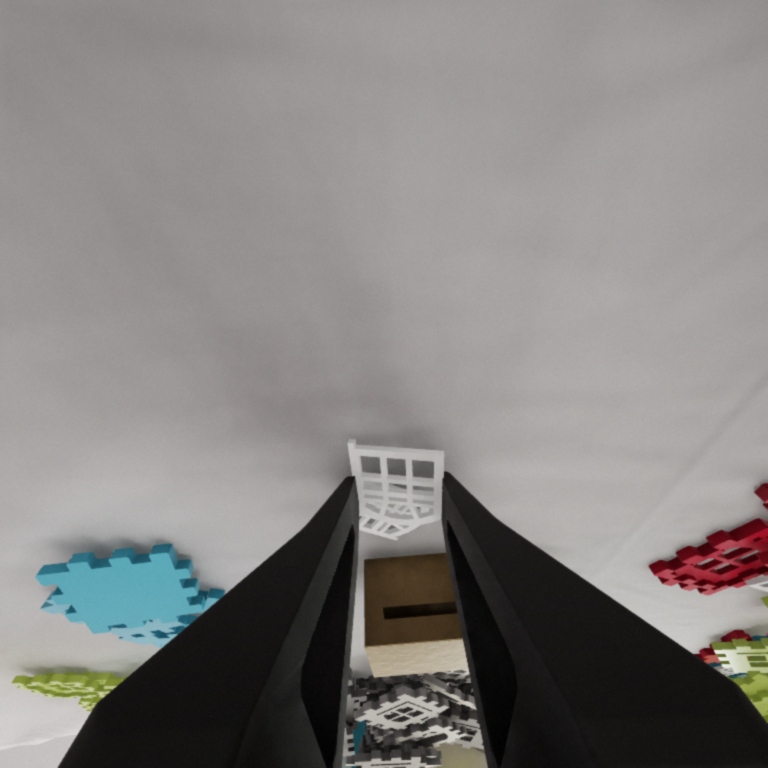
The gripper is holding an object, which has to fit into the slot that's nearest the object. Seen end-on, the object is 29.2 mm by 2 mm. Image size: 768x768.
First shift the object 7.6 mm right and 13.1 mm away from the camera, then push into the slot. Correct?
No. That move goes the wrong way. Swing the object's tail end 9° towards the camera, pivoting on its leading end. Turn it 13° counterclockwise, as seen from its tail end. Move the object 7.6 mm right and 13.1 mm towards the camera. Then guide it straight in.
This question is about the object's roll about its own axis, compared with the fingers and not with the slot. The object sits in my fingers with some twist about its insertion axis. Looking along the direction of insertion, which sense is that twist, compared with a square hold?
Clockwise
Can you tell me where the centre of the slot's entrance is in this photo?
(422, 610)
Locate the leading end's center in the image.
(399, 522)
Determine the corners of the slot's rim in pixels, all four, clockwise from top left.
(382, 607), (461, 600), (463, 612), (383, 619)
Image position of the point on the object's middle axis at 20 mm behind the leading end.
(397, 480)
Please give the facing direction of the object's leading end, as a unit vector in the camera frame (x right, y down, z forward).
[0.07, 0.88, 0.47]
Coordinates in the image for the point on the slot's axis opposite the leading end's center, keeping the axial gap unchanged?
(423, 561)
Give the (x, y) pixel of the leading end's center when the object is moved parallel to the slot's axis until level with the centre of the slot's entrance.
(403, 574)
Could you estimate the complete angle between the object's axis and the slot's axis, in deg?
9
